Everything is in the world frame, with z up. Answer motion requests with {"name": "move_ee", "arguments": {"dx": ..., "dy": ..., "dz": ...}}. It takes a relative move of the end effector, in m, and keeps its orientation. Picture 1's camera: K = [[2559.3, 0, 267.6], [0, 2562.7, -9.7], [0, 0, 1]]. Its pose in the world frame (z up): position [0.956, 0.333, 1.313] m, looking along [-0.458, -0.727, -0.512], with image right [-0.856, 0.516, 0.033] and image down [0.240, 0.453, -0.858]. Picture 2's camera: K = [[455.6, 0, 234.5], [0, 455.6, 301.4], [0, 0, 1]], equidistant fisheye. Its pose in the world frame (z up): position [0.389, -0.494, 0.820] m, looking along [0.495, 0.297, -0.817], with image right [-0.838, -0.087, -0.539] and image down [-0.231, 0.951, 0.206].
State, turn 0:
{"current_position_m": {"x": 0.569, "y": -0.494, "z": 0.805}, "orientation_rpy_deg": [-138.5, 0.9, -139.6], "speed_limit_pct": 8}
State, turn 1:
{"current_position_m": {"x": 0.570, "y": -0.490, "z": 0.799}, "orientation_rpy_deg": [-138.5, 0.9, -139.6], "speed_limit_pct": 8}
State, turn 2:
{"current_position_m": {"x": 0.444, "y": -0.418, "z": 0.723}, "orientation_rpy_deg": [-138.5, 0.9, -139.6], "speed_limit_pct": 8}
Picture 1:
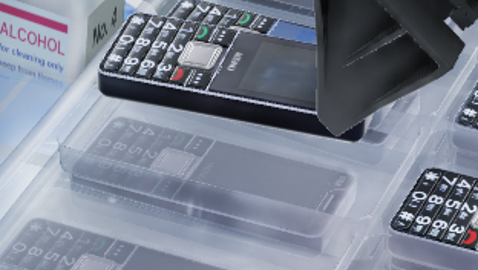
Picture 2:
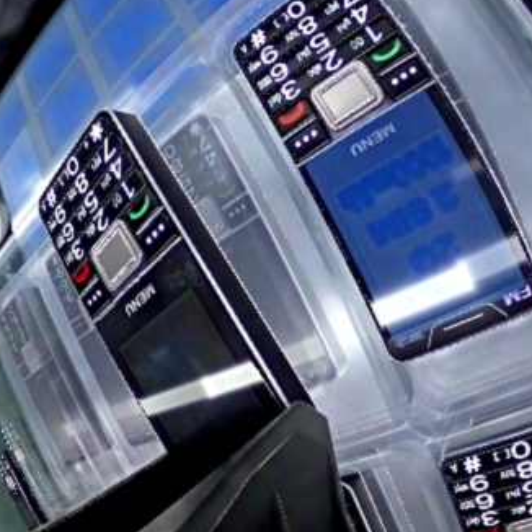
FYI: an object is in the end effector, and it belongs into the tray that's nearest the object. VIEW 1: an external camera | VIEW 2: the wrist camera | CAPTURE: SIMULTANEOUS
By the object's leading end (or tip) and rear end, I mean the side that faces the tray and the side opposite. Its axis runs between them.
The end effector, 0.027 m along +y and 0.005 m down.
{"name": "move_ee", "arguments": {"dx": 0.000, "dy": 0.027, "dz": -0.005}}
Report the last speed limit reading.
8%
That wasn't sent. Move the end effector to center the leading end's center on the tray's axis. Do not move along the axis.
{"name": "move_ee", "arguments": {"dx": 0.001, "dy": 0.000, "dz": 0.000}}
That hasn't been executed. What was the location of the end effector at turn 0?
{"x": 0.569, "y": -0.494, "z": 0.805}
